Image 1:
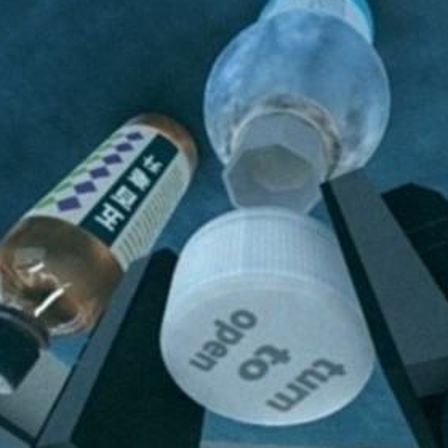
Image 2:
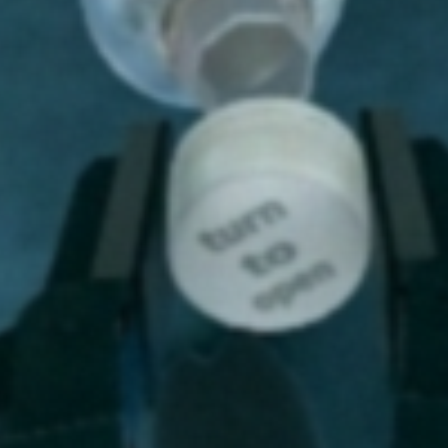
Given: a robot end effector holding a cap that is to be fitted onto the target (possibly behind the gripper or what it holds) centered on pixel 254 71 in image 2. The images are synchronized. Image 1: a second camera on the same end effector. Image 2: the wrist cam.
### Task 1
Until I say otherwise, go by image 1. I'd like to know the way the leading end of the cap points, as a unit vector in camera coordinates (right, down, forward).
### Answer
[0.13, -0.48, 0.87]
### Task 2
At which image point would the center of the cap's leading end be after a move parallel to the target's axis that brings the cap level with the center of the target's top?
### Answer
[287, 181]
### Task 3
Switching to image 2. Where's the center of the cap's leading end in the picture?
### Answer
[268, 178]
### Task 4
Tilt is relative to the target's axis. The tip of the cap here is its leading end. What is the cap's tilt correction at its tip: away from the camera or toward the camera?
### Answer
The tip needs 2.0° away from the camera.
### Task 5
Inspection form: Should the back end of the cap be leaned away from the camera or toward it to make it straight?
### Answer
The back end should be leaned 2.0° toward the camera.
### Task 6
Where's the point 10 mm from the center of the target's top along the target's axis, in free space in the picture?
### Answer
[264, 98]
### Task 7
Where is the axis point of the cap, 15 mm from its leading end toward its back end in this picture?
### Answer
[268, 248]
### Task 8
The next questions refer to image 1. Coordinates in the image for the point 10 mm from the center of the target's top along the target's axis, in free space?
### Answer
[264, 209]
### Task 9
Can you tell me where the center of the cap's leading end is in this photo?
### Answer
[264, 285]
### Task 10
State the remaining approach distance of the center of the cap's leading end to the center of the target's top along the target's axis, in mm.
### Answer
34 mm
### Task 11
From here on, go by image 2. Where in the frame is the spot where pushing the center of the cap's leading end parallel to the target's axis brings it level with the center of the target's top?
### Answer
[231, 74]
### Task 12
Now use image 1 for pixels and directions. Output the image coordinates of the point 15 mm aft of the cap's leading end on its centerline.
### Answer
[263, 352]
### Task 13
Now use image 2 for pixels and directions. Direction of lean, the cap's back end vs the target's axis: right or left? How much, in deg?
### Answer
left, 13.0°
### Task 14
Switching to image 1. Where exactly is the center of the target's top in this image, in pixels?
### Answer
[271, 185]
